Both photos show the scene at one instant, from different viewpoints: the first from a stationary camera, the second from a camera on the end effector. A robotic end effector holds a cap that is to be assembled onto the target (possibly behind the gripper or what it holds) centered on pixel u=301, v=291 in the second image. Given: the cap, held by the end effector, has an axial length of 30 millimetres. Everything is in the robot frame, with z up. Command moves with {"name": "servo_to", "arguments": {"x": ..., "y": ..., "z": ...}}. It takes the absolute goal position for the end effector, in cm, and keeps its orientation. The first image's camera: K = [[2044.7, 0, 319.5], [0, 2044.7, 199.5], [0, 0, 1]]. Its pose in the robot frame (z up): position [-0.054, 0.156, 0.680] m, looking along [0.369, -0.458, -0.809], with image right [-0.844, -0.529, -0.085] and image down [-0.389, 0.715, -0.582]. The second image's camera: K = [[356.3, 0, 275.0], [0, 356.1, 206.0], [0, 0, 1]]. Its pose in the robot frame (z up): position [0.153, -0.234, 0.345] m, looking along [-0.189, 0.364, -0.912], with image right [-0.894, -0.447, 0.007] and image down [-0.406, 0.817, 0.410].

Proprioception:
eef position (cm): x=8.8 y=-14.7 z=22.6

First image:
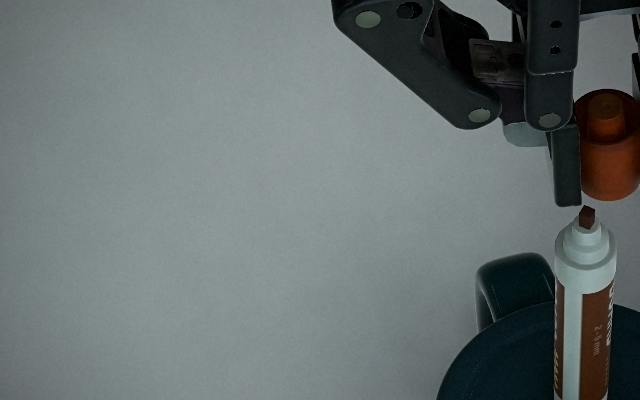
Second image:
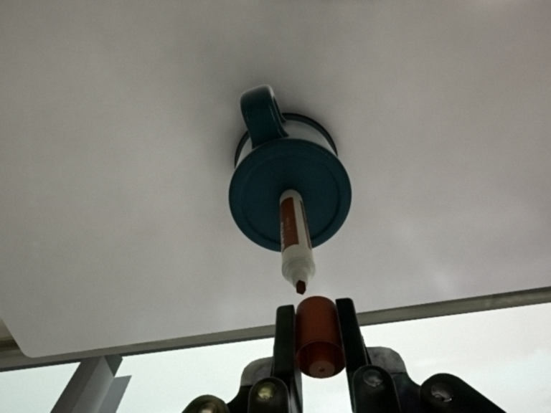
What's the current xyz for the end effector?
x=8.8 y=-14.7 z=22.6

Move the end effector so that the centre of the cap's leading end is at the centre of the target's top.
{"name": "servo_to", "arguments": {"x": 9.3, "y": -14.4, "z": 21.0}}
